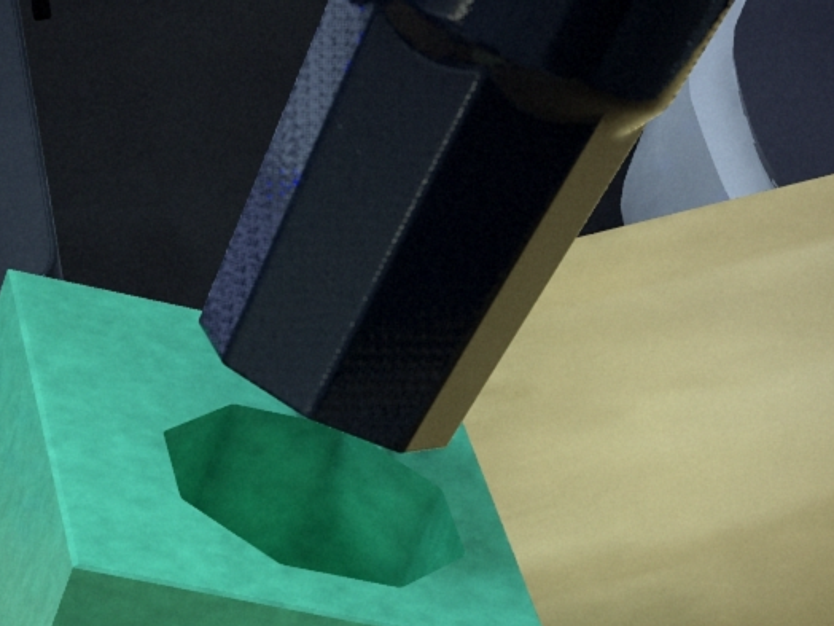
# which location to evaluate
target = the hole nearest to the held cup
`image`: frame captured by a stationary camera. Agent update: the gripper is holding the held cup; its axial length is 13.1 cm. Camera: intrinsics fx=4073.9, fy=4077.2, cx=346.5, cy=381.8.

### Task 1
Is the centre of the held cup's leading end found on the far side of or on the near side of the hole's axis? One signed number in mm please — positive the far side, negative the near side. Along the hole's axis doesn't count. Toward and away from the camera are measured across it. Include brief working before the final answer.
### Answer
Leading end at (321, 386), hole at (314, 493)
Gap along the axis ≈ 19.6 mm
Pushed straight in, it lands at (289, 469)
Its miss has a component of 13.3 px to the far side
Scale that way ≈ 2.33 px/mm
Offset = 13.3 / 2.33 = 5.7 mm
Answer: +5.7

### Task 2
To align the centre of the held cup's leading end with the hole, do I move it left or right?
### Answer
right

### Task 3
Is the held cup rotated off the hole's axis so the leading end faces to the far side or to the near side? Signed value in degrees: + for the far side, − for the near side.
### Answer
-11

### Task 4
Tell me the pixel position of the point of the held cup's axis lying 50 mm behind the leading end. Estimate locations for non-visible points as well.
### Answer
(434, 163)

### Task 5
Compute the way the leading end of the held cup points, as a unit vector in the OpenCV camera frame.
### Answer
[-0.44, 0.86, 0.25]

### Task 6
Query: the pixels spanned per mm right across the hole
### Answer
5.1

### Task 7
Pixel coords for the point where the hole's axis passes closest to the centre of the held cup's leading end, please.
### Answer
(346, 410)
